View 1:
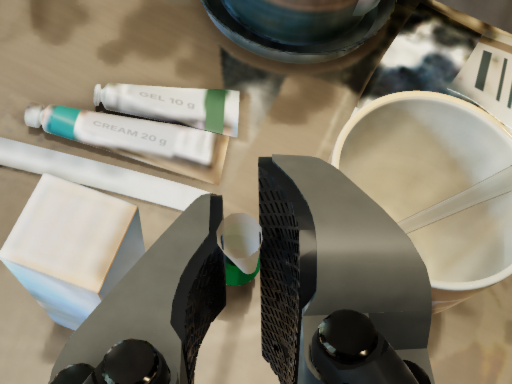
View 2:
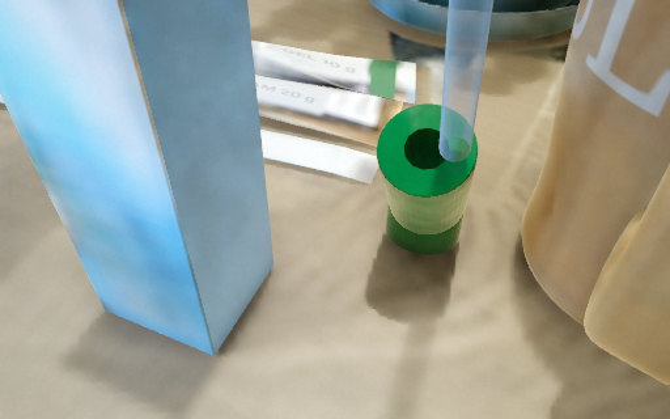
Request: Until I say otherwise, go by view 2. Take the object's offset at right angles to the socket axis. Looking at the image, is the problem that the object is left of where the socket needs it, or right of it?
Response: It's right of it.

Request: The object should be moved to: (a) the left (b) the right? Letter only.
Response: a

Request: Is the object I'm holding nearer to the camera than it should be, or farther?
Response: It's nearer than it should be.

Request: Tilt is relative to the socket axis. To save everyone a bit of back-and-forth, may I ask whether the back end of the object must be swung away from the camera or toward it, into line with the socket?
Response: Toward

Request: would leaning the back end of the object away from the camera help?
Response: no
